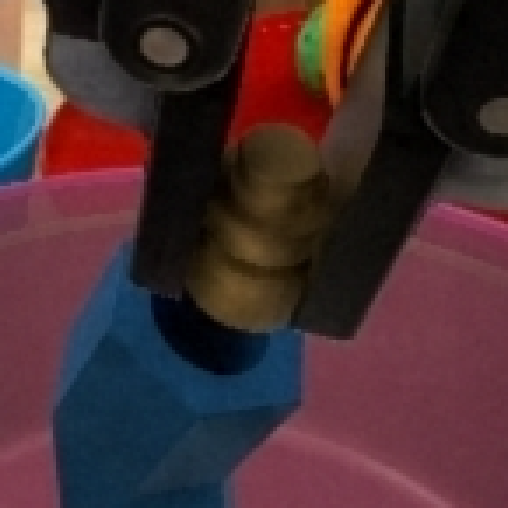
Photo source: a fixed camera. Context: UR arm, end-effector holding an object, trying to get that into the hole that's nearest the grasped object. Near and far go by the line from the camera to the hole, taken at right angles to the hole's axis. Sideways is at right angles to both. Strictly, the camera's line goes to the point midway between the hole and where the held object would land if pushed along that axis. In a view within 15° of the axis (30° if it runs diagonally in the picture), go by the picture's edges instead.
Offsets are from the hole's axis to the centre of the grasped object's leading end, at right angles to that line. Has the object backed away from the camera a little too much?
No

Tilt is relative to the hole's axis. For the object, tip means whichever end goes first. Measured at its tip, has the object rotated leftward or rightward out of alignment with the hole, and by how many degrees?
Rightward, 11°

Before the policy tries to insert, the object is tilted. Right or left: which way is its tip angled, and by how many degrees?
Right, 11 degrees

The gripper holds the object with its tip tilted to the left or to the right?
The tip is tilted to the right.

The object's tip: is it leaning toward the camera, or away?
away
